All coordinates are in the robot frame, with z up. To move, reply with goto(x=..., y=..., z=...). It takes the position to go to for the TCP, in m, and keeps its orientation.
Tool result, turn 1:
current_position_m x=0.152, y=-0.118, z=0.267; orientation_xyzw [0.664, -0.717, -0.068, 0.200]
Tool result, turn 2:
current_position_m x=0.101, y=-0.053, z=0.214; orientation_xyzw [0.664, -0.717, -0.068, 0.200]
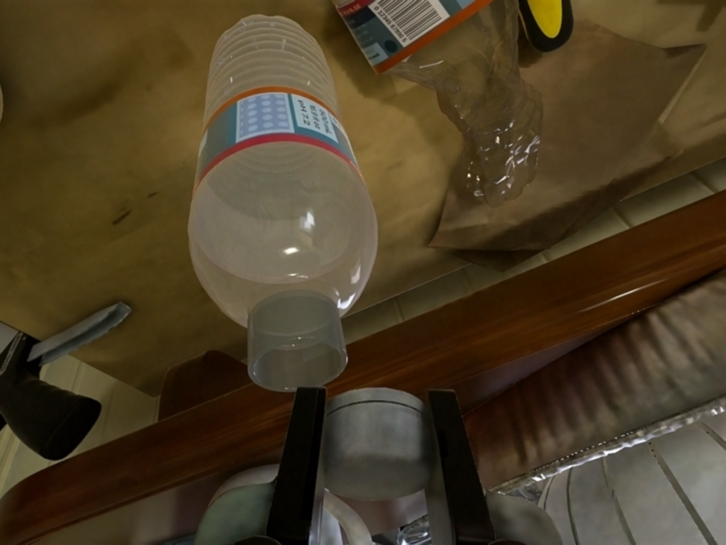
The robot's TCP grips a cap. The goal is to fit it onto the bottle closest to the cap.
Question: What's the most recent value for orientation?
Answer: [0.664, -0.717, -0.068, 0.200]
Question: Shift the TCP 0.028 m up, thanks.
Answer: goto(x=0.101, y=-0.053, z=0.242)
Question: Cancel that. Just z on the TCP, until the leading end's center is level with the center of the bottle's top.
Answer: goto(x=0.101, y=-0.053, z=0.198)
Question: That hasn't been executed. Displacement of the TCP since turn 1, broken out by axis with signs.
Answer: x=-0.051, y=0.065, z=-0.053
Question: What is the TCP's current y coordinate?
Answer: -0.053 m
